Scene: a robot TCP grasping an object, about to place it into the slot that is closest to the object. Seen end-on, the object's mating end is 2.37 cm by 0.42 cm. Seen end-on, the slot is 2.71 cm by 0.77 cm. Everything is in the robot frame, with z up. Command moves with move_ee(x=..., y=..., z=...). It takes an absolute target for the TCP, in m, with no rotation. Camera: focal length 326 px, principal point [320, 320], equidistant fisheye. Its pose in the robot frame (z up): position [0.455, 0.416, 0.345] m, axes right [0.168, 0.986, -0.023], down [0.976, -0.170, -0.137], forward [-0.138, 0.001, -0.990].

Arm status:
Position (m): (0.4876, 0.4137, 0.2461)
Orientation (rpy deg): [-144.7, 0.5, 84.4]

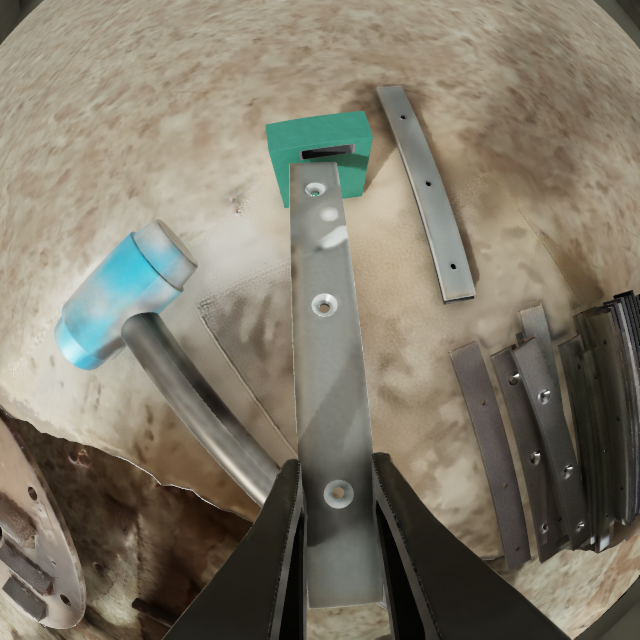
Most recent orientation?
[-144.7, 0.5, 84.4]

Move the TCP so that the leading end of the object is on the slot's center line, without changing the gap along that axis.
move_ee(x=0.4876, y=0.4229, z=0.2432)
